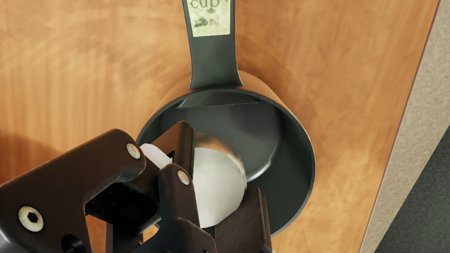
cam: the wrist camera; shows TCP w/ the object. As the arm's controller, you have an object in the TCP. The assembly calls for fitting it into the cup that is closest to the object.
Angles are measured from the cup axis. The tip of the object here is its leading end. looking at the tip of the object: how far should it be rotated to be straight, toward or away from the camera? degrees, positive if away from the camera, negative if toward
-7°
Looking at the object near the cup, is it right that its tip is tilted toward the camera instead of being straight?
No
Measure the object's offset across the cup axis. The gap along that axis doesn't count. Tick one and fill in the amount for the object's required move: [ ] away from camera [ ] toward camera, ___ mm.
Away from camera, 15.7 mm
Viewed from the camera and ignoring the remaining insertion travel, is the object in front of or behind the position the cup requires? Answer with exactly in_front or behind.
in_front
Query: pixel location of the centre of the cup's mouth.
(223, 177)
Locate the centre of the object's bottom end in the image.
(196, 175)
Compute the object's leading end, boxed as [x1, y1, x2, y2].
[148, 132, 243, 215]
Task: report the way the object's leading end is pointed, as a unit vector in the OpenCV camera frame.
[-0.08, -0.43, 0.90]
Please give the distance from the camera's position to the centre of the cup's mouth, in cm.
23.4 cm
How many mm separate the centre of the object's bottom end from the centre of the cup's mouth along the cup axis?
18.2 mm
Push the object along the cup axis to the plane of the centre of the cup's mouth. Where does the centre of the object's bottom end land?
(197, 149)
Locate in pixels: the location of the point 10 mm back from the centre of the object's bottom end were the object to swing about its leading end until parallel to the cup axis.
(196, 191)
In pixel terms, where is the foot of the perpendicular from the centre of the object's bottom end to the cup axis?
(224, 205)
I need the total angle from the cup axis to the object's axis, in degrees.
7
